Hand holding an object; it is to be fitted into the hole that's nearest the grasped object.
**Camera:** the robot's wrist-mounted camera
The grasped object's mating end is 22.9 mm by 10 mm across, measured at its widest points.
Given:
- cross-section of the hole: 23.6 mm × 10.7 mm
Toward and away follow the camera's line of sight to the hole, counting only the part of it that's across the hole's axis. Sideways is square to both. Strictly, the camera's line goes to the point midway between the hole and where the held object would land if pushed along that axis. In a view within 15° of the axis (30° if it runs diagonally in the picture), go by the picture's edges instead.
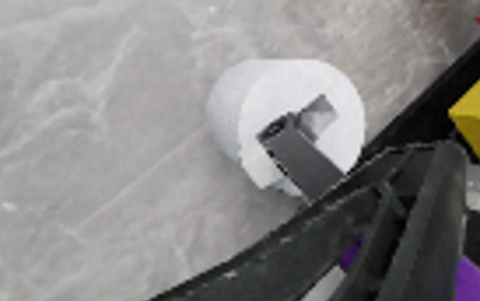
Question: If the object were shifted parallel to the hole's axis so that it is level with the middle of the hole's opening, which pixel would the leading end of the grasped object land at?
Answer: (270, 138)
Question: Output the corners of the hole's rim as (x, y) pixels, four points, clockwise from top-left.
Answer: (268, 137), (322, 91), (340, 116), (287, 163)
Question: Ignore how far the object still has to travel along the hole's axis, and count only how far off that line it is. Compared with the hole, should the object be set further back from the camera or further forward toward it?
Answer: Further back
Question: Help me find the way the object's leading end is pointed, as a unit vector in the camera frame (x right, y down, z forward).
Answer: [-0.16, -0.08, 0.98]
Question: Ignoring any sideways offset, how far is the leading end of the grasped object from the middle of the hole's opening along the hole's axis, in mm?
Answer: Hard to tell from this far: probably 0 to 6 mm. A closer look would help.
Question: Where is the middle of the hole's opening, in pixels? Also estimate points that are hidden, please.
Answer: (305, 126)
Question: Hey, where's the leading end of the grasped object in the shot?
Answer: (272, 139)
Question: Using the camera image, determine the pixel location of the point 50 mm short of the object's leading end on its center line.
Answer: (317, 194)
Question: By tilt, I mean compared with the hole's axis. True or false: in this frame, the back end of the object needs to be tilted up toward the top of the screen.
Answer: True
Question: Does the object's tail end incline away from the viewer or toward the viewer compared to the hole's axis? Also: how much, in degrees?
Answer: toward, 5°
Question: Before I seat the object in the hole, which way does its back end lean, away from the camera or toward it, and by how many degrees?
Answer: Toward the camera, by 5 degrees.
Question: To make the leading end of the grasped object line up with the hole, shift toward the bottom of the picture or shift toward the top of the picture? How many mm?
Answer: up, 7.5 mm
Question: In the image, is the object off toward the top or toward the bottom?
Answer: Bottom
